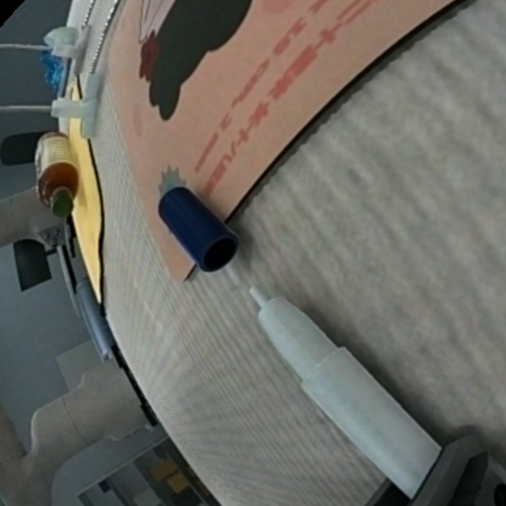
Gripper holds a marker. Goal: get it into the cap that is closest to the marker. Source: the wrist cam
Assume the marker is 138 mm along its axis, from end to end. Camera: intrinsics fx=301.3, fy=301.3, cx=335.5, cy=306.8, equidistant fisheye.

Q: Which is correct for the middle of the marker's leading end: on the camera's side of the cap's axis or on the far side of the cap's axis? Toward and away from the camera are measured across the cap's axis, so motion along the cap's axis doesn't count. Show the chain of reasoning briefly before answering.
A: Leading end at (254,288), cap at (219,253)
Gap along the axis ≈ 19.4 mm
Pushed straight in, it lands at (213,244)
Its miss has a component of 11.0 px towards the camera
Scale that way ≈ 1.98 px/mm
Offset = 11.0 / 1.98 = 5.6 mm
Answer: Camera's side

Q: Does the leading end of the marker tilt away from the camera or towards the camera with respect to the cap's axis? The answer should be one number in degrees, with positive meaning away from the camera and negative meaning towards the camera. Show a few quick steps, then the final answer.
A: Leading end at (254,288)
50 mm back along its center line: (390,438)
If it were straight, that would be at (399,430)
The difference has a component of 0.8 px away from the camera
At about 0.88 px/mm, that's 0.8 / 0.88 = 0.9 mm
Its back end leans asin(0.9 / 50) = 1° that way, so its leading end points towards the camera
Answer: -1

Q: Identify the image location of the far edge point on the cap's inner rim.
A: (227,261)

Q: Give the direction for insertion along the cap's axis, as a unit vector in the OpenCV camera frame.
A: [-0.71, -0.67, 0.22]

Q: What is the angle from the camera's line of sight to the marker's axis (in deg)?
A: 65°

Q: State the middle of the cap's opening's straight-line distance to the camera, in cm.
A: 9.3 cm

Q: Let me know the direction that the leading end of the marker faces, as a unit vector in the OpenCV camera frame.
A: [-0.67, -0.71, 0.21]

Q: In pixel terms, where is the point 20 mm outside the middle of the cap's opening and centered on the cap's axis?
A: (260,297)

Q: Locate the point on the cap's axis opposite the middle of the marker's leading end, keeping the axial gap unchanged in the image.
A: (259,295)
